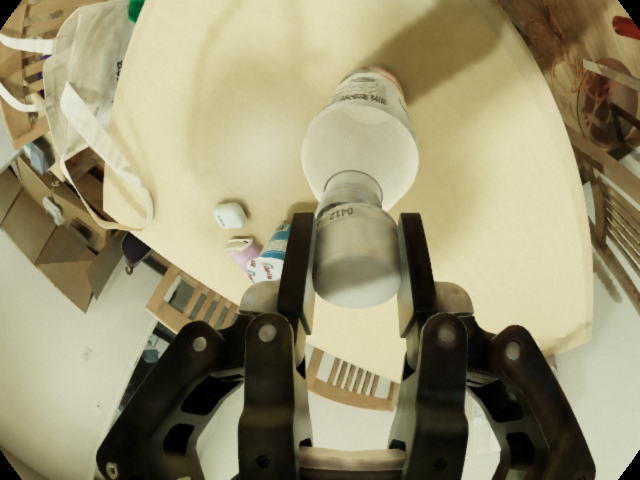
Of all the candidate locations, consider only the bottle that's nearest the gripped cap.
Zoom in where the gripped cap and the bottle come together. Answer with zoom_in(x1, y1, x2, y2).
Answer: zoom_in(270, 190, 430, 350)
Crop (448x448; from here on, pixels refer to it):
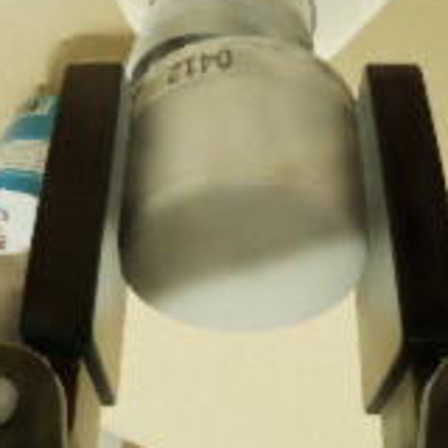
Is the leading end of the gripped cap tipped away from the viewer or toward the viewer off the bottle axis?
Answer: away
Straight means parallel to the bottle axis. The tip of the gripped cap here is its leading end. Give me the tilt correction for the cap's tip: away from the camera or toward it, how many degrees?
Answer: Toward the camera, 4°
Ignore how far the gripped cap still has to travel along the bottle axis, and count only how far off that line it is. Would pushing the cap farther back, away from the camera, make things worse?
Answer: Yes
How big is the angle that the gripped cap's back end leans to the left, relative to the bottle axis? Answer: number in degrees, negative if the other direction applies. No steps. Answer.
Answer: -6
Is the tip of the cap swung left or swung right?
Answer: It's swung left.
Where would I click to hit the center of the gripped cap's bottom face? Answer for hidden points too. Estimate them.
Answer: (241,132)
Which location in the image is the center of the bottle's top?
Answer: (215,104)
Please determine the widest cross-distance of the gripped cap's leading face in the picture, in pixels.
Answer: 236 px
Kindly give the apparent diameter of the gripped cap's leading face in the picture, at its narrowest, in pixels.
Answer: 176 px
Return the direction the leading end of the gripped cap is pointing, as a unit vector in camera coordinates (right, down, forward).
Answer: [0.09, -0.68, 0.73]
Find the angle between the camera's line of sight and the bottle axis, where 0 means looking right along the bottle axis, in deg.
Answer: 43 degrees
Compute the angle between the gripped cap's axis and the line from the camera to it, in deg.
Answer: 42 degrees
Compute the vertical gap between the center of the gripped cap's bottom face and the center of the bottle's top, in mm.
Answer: 3.4 mm
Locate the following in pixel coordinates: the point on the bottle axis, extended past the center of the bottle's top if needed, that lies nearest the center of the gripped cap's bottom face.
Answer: (212,121)
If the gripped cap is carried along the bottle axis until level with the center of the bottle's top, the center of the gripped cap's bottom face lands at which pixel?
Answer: (244,115)
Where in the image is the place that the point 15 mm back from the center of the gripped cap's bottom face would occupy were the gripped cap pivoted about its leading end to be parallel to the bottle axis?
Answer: (228,217)
